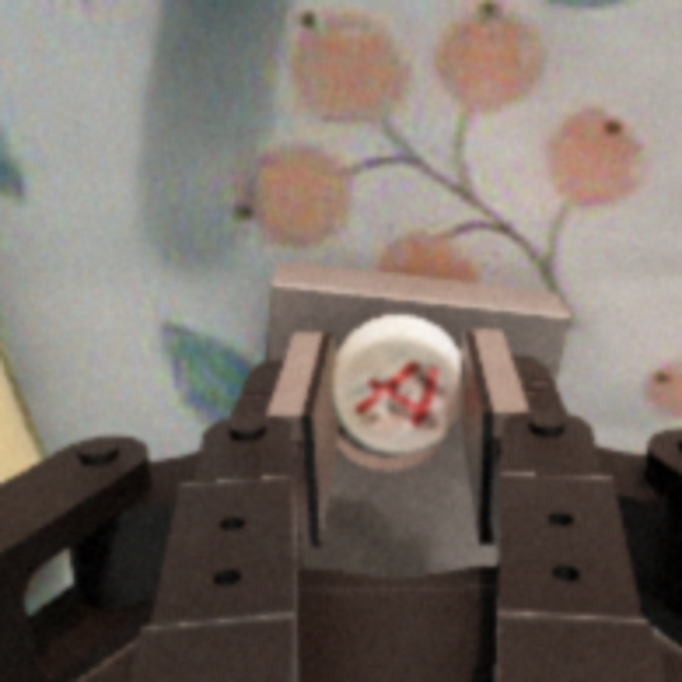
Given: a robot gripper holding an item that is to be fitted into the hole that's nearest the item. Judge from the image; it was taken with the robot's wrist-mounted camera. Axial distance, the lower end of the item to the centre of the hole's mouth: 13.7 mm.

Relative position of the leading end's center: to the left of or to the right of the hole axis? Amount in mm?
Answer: right, 2.7 mm
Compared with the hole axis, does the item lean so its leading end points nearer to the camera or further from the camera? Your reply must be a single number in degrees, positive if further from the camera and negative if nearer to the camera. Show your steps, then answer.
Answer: If it were straight, the item would be seen about 23° from end-on
It's seen about 24° from end-on
Its tail end leans 24 - 23 = 1° further from the camera, so its leading end points nearer to the camera
=> -1
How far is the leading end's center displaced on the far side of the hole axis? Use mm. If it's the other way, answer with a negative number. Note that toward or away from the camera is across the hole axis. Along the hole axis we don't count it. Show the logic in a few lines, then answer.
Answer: Leading end at [398, 374], hole at [389, 415]
Gap along the axis ≈ 13.7 mm
Pushed straight in, it lands at [395, 347]
Its miss has a component of 66.8 px nearer to the camera
Scale that way ≈ 4.51 px/mm
Offset = 66.8 / 4.51 = 14.8 mm
=> -14.8
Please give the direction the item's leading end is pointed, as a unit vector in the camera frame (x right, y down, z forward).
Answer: [0.00, -0.41, 0.91]
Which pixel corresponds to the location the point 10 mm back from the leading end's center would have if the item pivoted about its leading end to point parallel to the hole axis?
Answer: [401, 396]
